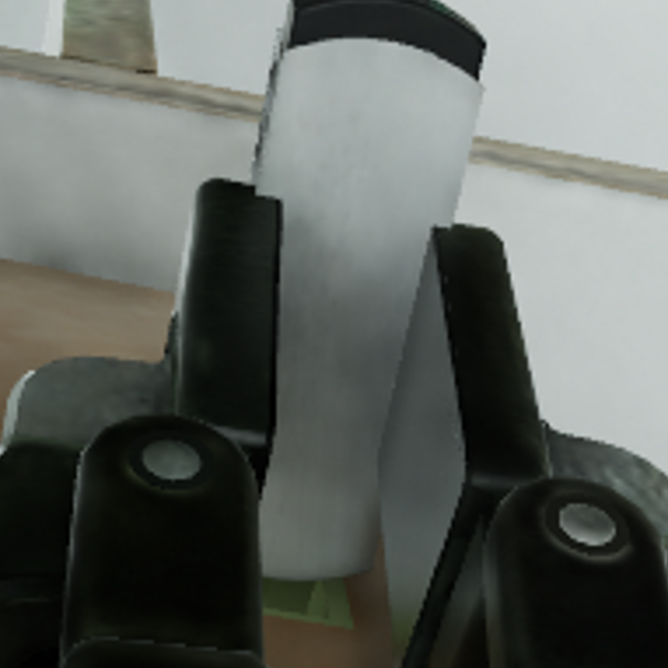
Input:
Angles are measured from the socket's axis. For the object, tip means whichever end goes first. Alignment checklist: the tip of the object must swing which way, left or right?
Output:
left
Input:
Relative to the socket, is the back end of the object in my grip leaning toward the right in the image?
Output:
No
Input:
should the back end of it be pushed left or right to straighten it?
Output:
right
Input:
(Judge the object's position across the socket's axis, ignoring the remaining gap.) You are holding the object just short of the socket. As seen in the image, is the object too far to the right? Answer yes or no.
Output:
Yes
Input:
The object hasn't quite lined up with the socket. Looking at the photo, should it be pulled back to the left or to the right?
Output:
It should be pulled back to the left.
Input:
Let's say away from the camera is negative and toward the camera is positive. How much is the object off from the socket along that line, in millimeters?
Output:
-2 mm
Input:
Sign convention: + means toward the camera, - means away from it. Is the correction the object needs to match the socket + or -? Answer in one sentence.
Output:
The correction is +.
